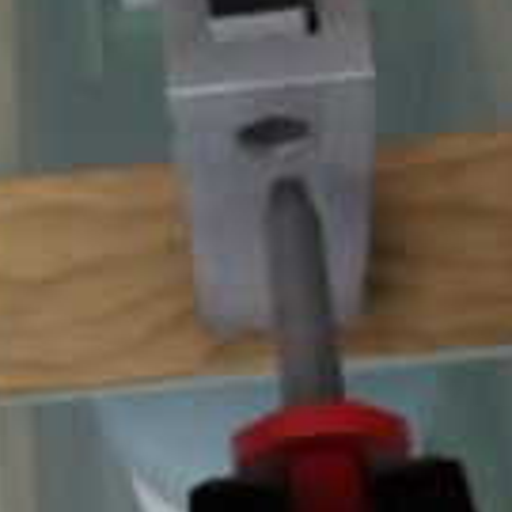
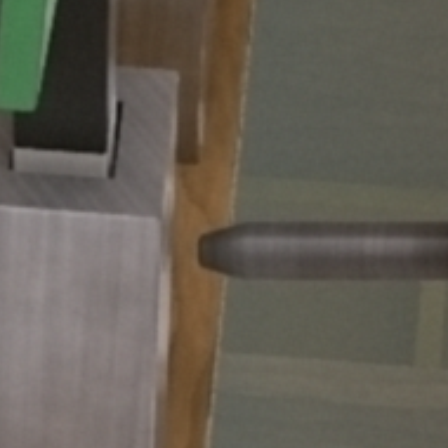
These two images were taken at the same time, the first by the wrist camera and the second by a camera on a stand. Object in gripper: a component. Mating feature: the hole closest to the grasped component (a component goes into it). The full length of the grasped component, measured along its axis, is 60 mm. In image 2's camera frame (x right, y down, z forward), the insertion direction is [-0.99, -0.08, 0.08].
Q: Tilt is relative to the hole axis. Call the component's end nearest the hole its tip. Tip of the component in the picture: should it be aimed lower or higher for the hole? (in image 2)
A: higher

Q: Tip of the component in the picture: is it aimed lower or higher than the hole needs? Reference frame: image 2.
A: lower

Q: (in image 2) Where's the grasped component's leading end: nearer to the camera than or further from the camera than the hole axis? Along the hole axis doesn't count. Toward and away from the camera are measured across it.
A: further

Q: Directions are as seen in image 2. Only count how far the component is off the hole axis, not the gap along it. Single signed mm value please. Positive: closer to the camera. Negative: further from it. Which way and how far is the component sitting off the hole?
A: -3.6

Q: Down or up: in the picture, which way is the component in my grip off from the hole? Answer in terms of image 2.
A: down
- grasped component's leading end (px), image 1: (286, 182)
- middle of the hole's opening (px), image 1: (274, 136)
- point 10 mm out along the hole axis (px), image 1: (285, 231)
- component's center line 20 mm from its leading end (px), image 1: (309, 368)
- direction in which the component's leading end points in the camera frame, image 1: [-0.08, -0.77, 0.63]
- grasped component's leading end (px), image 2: (198, 251)
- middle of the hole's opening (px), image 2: (166, 227)
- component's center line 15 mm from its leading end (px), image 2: (351, 251)
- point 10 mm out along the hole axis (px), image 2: (268, 235)
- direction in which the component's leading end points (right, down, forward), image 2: [-0.99, 0.00, 0.17]
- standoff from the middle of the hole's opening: 3.3 mm
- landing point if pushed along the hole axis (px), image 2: (165, 248)
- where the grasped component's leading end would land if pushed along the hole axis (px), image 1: (282, 153)
